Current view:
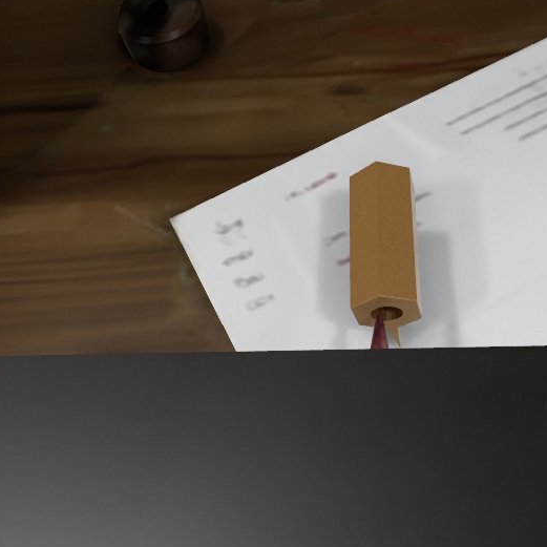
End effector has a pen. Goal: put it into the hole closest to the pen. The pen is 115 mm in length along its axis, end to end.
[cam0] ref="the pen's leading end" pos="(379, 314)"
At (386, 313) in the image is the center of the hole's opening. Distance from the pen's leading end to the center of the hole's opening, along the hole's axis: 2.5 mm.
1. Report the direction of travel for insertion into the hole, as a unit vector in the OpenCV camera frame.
[0.00, -0.90, 0.44]

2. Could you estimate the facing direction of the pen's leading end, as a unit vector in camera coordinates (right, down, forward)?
[0.02, -0.86, 0.51]

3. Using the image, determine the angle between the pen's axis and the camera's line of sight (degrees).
58

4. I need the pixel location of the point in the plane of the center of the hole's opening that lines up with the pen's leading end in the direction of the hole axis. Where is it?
(379, 307)

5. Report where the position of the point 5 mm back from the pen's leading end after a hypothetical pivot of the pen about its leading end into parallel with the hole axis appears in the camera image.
(379, 329)

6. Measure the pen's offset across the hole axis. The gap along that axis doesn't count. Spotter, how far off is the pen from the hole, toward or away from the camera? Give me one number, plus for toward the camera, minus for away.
+4.4 mm

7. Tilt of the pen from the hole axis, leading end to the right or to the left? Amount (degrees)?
1° right

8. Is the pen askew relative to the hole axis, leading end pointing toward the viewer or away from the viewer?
Away
